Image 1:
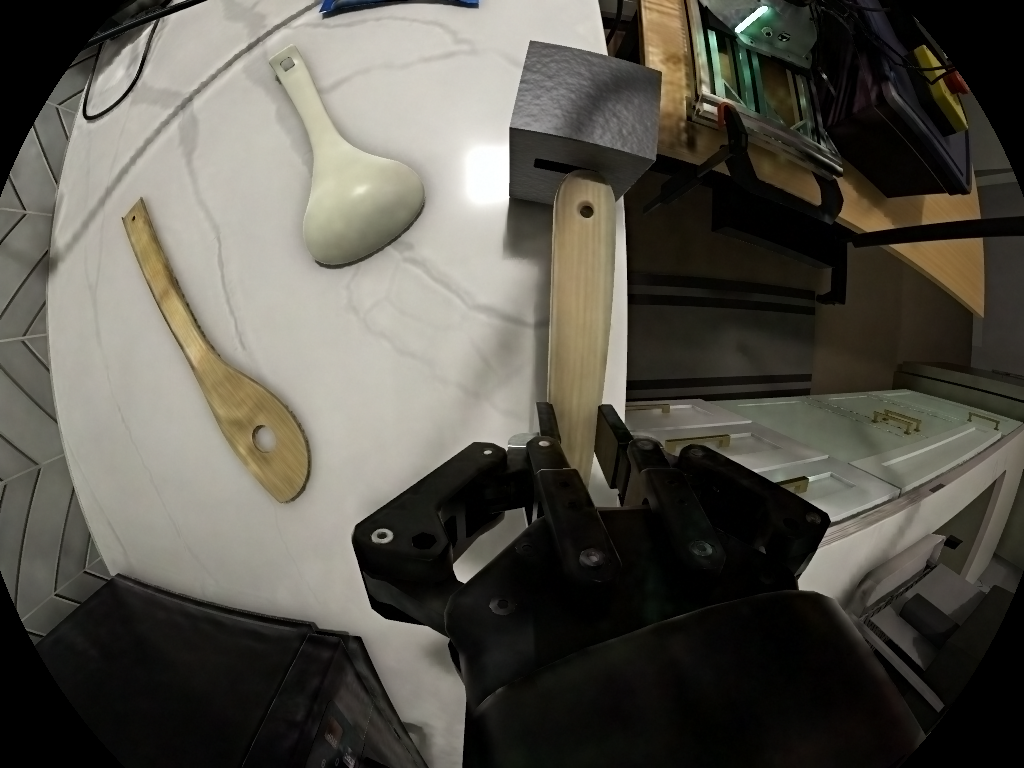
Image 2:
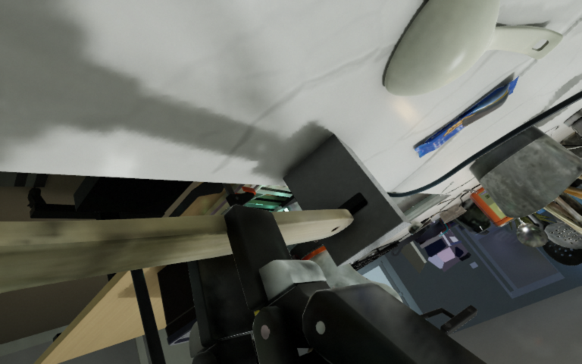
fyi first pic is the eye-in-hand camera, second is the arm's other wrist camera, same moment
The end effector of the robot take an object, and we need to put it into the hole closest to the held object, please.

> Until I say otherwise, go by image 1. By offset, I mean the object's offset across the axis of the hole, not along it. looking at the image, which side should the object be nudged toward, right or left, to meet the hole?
left
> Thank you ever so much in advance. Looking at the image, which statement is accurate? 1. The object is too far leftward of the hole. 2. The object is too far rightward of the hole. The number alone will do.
2
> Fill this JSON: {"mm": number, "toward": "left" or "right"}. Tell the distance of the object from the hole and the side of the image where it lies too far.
{"mm": 9.4, "toward": "right"}
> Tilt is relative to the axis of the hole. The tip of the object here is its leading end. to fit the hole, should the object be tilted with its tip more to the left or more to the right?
right
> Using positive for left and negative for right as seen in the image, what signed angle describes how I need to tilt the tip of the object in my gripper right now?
-6.1°
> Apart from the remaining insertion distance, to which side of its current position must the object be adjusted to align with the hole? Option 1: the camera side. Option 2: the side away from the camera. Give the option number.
2
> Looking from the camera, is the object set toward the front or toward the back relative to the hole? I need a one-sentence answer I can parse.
It is set toward the front.
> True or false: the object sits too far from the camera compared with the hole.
False
